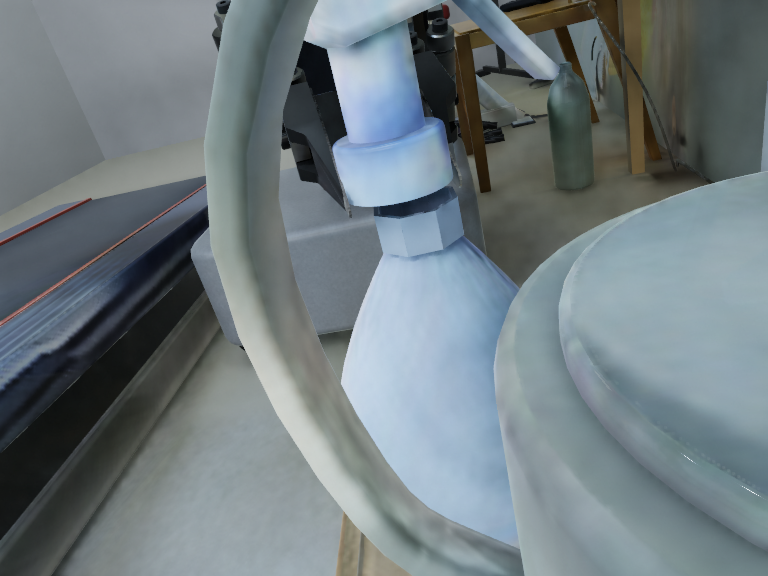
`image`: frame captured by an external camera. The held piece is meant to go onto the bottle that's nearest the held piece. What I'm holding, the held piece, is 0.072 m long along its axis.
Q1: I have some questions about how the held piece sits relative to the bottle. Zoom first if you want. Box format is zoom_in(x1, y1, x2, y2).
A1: zoom_in(260, 0, 580, 320)
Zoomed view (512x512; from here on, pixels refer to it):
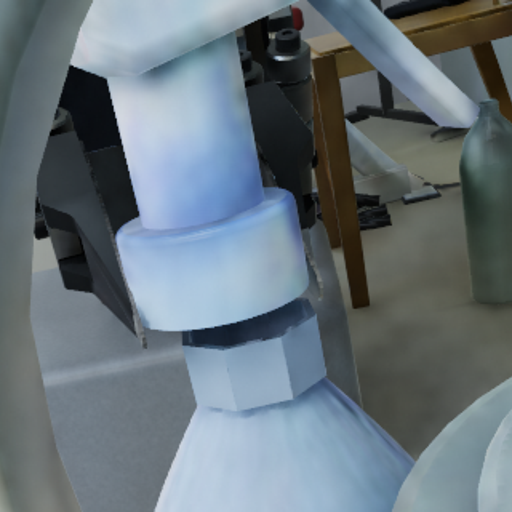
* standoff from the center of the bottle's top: 6 mm
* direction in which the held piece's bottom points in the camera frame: [0.21, 0.88, 0.43]
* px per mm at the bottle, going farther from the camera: 1.7

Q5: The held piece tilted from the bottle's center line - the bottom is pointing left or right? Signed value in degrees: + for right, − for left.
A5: -1
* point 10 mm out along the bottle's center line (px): (235, 270)
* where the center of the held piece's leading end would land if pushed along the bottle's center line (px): (229, 330)
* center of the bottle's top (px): (246, 321)
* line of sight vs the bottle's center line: 71°
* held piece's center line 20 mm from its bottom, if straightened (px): (196, 188)
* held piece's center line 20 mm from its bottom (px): (198, 187)

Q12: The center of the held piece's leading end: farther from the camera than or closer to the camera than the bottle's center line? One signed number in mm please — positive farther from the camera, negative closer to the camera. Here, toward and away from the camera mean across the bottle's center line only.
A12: -3

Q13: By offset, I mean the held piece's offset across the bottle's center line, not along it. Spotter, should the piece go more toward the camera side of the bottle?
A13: No
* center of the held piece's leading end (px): (221, 297)
